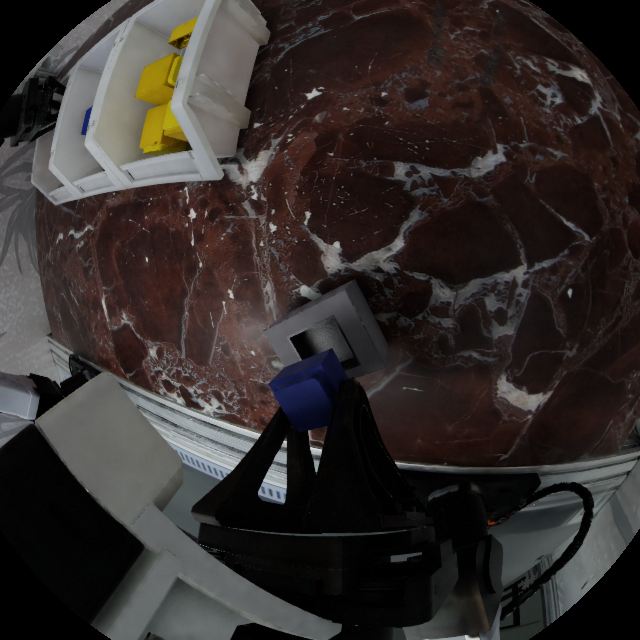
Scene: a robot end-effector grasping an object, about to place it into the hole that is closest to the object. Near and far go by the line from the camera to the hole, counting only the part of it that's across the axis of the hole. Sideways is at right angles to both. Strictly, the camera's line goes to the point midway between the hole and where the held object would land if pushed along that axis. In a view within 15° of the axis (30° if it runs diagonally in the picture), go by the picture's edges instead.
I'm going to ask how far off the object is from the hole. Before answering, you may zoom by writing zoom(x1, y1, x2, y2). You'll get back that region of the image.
zoom(250, 290, 410, 450)
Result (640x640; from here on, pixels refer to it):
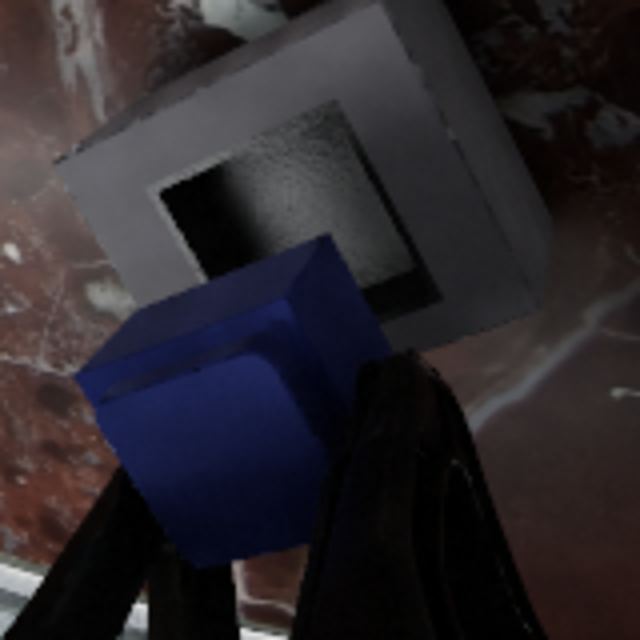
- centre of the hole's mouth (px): [291, 243]
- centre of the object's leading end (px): [283, 372]
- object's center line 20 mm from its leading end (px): [234, 451]
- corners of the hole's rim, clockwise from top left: [156, 192], [332, 110], [431, 295], [256, 360]
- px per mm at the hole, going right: 6.3
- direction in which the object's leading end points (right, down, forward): [0.29, -0.28, 0.91]
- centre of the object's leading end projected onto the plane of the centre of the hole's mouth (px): [331, 282]

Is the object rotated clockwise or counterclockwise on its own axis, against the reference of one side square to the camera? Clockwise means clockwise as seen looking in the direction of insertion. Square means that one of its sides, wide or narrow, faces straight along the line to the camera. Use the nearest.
clockwise

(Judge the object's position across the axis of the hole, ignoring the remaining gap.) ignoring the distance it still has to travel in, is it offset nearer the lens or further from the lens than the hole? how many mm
further from the lens, 2.5 mm

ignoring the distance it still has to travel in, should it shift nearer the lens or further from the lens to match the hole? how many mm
nearer the lens, 2.5 mm
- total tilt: 2.0 degrees
